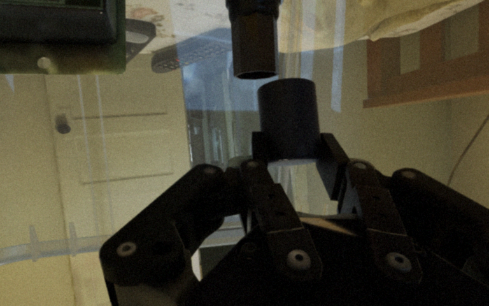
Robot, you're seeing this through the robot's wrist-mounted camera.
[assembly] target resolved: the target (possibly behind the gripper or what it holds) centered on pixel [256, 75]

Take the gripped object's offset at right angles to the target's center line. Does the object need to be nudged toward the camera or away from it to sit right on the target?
Away from it

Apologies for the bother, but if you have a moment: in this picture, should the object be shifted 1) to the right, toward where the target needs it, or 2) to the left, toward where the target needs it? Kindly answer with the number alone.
2

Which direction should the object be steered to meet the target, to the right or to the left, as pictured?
It should be steered to the left.

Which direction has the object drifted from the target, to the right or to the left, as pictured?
It has drifted to the right.

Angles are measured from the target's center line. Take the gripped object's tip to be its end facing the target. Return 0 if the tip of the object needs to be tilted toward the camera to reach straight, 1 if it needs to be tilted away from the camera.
0

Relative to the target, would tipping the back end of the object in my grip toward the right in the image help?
No
